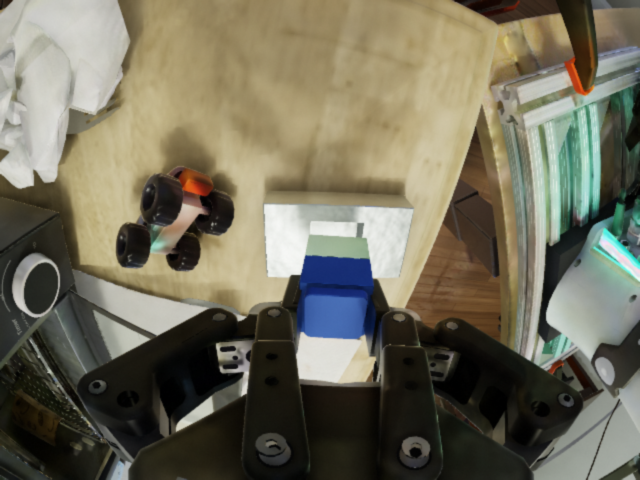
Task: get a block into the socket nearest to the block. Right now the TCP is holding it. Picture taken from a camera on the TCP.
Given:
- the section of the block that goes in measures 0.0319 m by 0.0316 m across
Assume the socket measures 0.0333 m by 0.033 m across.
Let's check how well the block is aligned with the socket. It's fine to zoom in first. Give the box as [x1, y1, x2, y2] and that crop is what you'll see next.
[230, 180, 410, 360]
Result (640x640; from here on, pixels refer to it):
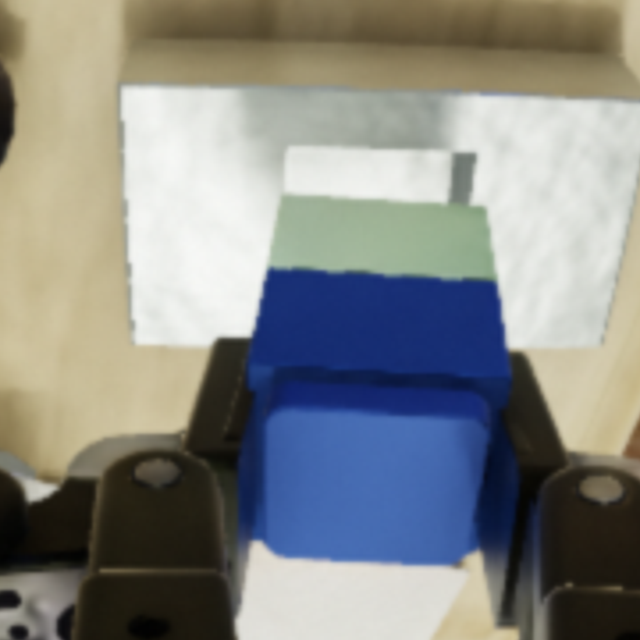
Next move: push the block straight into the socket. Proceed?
Not yet. Swing the block's back end 6° right, pivoting on its leading end. Move the block 1 mm right and 3 mm away from the camera. Then guide it straight in.
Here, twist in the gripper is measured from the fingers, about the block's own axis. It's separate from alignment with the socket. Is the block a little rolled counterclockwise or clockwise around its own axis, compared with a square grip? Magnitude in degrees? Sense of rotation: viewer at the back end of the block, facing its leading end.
0°
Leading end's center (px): (377, 285)
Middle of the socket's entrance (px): (376, 232)
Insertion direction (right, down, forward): [-0.05, -0.49, 0.87]
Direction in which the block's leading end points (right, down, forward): [0.05, -0.50, 0.87]
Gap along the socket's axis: 22 mm
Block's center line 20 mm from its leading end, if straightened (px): (391, 362)
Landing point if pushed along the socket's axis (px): (366, 218)
